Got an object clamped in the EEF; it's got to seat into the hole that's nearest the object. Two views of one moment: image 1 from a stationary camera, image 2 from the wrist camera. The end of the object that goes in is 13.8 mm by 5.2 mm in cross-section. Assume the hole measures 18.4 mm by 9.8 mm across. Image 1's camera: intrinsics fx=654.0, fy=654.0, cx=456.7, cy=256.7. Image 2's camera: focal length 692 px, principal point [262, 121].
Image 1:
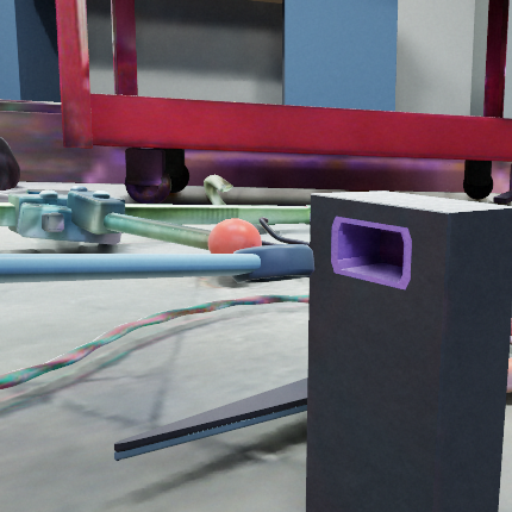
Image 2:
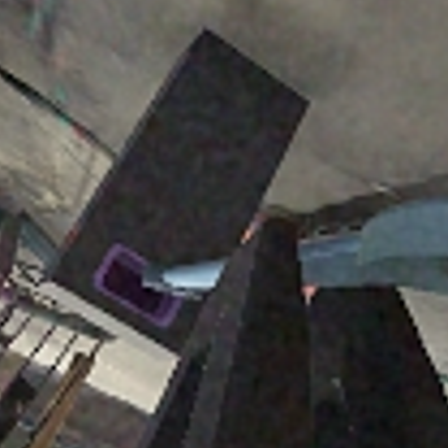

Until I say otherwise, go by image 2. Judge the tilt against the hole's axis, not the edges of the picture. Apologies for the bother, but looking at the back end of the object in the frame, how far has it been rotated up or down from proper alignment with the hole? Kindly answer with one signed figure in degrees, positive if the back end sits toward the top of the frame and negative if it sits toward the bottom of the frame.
-2°
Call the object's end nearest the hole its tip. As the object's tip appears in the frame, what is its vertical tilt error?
Tip tilted up
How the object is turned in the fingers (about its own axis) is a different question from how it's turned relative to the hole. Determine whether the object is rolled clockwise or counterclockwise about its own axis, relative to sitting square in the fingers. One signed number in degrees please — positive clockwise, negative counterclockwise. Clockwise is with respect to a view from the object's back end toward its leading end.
-5
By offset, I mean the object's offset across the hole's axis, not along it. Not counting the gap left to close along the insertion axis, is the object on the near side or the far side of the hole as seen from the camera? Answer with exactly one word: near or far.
far
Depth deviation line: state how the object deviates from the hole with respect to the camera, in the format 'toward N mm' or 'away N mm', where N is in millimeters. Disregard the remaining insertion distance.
away 1.9 mm
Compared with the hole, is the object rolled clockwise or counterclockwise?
Counterclockwise
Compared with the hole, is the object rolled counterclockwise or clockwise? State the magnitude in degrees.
Counterclockwise, 16 degrees
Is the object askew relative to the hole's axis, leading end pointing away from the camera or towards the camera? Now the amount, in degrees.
Away, 6 degrees
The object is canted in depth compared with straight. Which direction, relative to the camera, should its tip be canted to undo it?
Toward the camera
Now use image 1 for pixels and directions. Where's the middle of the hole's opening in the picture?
[369, 251]
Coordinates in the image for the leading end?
[303, 263]
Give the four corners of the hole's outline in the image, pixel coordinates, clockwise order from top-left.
[338, 221], [404, 233], [402, 283], [337, 268]
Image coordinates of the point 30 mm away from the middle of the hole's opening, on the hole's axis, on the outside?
[234, 269]
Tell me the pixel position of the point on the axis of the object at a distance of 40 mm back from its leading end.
[71, 267]
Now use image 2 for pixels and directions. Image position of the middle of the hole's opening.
[141, 285]
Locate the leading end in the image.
[167, 280]
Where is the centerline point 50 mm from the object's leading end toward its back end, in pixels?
[234, 273]
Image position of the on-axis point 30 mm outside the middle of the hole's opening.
[181, 274]
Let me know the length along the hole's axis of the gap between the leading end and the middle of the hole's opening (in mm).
14.8 mm
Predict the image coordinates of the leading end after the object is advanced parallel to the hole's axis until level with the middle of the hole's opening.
[148, 285]
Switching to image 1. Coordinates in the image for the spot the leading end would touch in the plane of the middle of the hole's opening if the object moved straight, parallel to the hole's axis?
[363, 255]
